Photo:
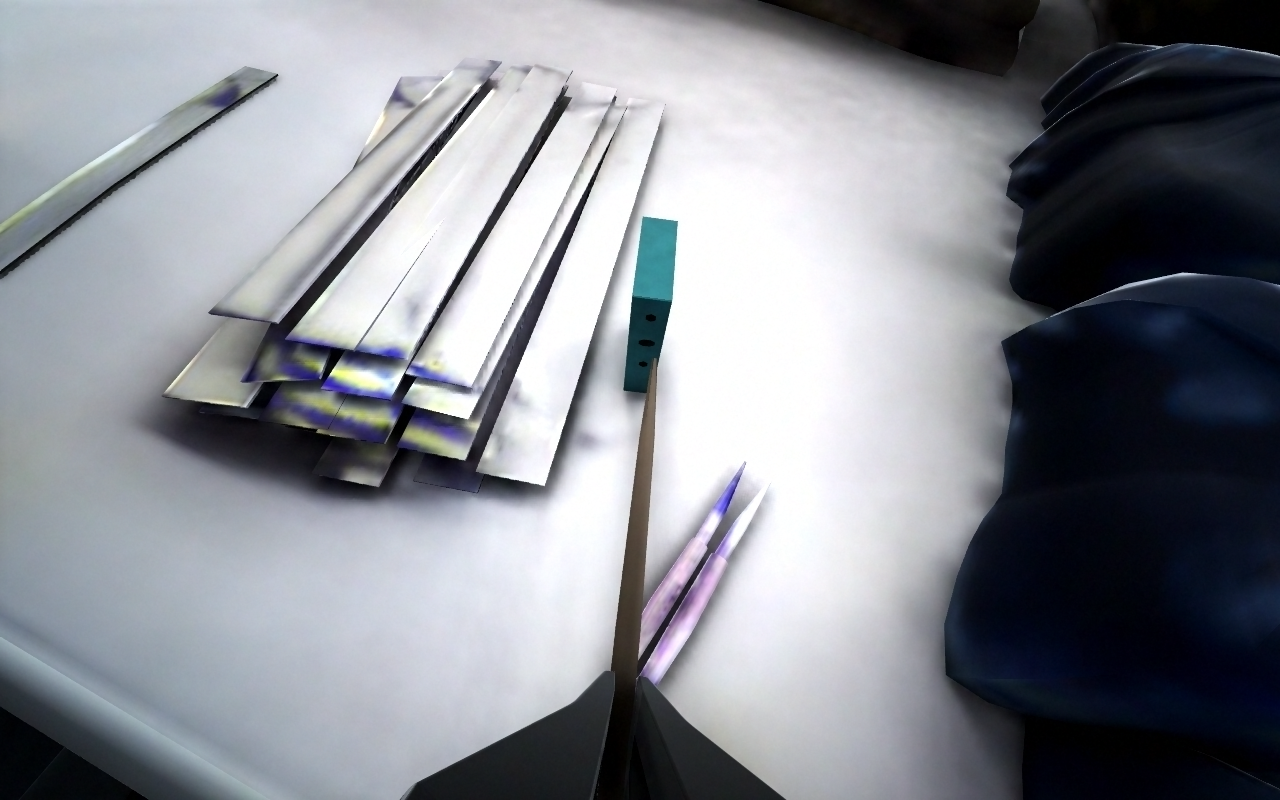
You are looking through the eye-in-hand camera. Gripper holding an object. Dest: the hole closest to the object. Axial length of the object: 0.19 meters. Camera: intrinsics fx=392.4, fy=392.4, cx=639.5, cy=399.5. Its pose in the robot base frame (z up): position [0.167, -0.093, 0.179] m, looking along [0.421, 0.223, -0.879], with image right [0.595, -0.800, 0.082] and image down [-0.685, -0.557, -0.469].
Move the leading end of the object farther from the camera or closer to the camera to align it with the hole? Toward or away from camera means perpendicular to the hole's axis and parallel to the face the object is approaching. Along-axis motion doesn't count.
farther
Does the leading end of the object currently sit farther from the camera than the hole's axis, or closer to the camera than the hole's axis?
closer
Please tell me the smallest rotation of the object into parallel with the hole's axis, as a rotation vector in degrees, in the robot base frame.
[0, 0, 0]
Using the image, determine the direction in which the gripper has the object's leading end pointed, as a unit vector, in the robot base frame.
[0.86, 0.51, 0.00]
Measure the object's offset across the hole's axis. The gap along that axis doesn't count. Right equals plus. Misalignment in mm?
4 mm
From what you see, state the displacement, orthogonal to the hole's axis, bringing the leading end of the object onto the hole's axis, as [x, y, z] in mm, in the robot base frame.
[-2.0, 3.2, -3.7]
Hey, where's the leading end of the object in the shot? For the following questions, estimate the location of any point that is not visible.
(654, 359)
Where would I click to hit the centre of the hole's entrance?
(646, 343)
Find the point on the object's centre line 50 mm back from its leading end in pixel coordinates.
(642, 479)
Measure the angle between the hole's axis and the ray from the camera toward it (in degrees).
53°
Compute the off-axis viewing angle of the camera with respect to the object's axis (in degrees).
56°
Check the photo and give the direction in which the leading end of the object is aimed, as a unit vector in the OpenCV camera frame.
[0.10, -0.88, 0.47]
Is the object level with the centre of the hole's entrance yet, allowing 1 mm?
no
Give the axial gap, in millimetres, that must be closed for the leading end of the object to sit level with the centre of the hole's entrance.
11 mm
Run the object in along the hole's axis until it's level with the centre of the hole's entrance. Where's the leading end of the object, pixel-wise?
(656, 338)
